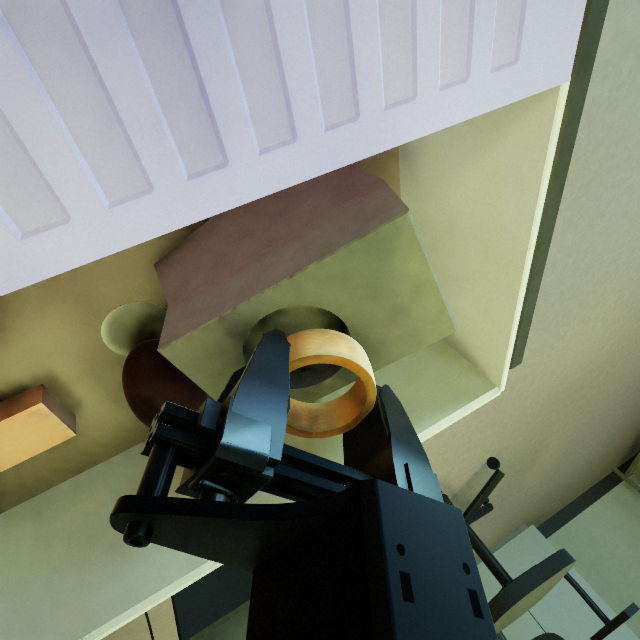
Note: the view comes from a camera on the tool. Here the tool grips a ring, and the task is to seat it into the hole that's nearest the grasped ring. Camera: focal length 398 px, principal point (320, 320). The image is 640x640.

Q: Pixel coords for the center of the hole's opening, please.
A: (298, 350)
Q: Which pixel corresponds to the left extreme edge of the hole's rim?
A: (244, 361)
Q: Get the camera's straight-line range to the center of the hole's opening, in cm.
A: 15.3 cm
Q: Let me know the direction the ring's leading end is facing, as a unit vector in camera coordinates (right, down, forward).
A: [-0.08, -0.55, 0.83]
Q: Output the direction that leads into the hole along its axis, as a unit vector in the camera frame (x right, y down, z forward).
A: [-0.16, -0.60, 0.79]
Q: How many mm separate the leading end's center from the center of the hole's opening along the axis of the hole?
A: 7.5 mm
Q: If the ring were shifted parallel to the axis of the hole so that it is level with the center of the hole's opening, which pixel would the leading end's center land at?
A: (313, 358)
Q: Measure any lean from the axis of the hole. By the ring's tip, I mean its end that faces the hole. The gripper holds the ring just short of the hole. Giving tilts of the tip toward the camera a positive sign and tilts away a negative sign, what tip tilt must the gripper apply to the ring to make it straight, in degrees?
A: +4.4°
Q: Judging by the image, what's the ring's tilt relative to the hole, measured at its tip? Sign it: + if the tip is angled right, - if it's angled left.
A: 4.1°
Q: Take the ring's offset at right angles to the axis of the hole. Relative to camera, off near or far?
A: Far
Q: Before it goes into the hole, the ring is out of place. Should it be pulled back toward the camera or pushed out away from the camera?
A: Pulled back
